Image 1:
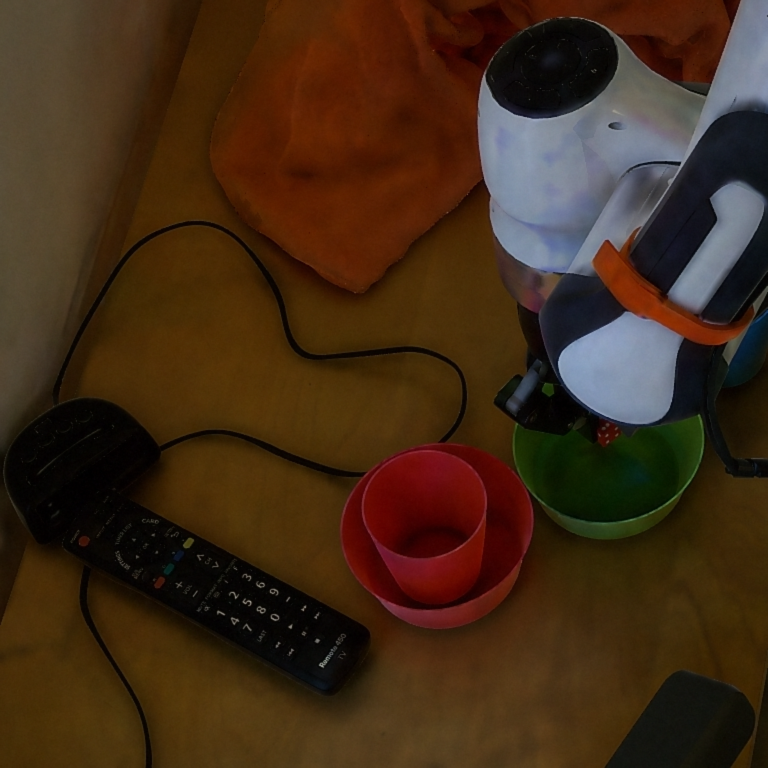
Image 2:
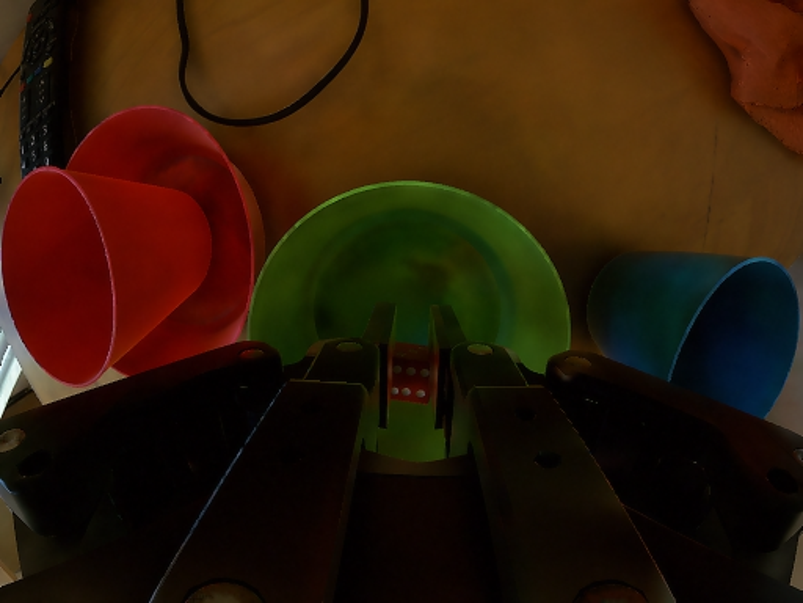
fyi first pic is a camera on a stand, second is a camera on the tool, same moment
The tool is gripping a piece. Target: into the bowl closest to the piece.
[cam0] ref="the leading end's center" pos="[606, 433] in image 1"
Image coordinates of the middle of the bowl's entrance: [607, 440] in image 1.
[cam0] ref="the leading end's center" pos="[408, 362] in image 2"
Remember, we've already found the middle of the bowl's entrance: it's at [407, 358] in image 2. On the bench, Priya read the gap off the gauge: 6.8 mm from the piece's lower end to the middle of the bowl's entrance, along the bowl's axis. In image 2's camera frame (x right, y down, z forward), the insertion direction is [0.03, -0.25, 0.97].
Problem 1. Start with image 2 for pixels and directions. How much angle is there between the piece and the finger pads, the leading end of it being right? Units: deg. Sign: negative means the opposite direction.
0.6
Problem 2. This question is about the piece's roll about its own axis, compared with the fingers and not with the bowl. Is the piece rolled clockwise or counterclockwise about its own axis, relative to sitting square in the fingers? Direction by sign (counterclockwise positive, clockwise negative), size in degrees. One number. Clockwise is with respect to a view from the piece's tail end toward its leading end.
-6.5
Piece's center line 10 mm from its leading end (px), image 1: [604, 425]
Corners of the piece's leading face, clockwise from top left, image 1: [589, 433], [607, 419], [622, 434], [604, 447]
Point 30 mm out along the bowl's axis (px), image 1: [604, 415]
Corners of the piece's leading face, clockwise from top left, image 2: [388, 339], [434, 346], [427, 384], [383, 378]
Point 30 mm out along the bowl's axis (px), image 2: [405, 401]
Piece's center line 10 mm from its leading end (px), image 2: [407, 375]
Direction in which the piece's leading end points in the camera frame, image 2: [0.04, -0.25, 0.97]
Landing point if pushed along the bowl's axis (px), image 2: [408, 354]
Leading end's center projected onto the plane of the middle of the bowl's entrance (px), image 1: [606, 439]
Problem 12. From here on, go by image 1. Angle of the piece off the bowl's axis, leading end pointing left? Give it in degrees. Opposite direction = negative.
-0.4
